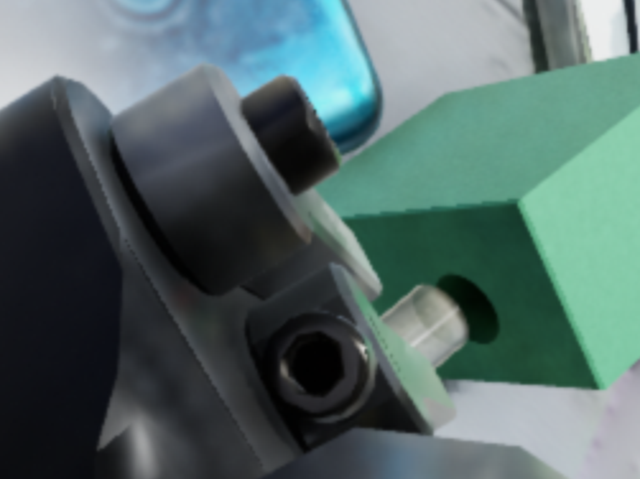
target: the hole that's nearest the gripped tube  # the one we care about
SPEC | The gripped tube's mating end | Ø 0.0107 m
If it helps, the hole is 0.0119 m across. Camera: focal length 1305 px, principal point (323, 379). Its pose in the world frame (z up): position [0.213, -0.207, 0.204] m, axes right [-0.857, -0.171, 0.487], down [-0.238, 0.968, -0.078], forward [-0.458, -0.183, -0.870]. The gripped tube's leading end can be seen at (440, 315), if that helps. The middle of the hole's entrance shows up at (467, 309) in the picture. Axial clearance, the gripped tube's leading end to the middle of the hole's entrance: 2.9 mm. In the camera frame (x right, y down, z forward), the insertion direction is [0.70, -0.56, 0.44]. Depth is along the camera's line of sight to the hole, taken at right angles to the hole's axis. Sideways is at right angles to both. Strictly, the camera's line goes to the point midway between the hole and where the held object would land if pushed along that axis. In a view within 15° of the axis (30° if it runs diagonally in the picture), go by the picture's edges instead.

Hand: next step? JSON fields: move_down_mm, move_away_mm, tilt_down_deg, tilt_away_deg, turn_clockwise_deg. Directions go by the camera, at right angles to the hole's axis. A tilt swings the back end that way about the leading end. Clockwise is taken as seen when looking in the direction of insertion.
{"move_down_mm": 1.7, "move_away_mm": -2.1, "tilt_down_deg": -1, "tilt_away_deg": 0, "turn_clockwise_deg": 0}
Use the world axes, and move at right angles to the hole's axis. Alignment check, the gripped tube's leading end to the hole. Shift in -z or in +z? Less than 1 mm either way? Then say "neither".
+z
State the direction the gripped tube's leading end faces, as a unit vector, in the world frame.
[-0.66, -0.75, -0.01]
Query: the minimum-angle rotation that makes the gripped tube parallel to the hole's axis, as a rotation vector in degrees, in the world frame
[0, 0, -1]
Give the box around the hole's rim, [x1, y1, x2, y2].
[436, 273, 498, 344]
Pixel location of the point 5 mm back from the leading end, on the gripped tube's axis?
(417, 334)
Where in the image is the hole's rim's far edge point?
(449, 323)
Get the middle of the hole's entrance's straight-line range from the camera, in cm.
19.1 cm
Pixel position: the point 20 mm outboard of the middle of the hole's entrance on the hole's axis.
(372, 386)
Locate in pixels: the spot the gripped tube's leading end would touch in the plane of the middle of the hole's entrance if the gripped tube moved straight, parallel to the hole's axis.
(453, 305)
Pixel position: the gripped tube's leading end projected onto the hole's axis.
(453, 319)
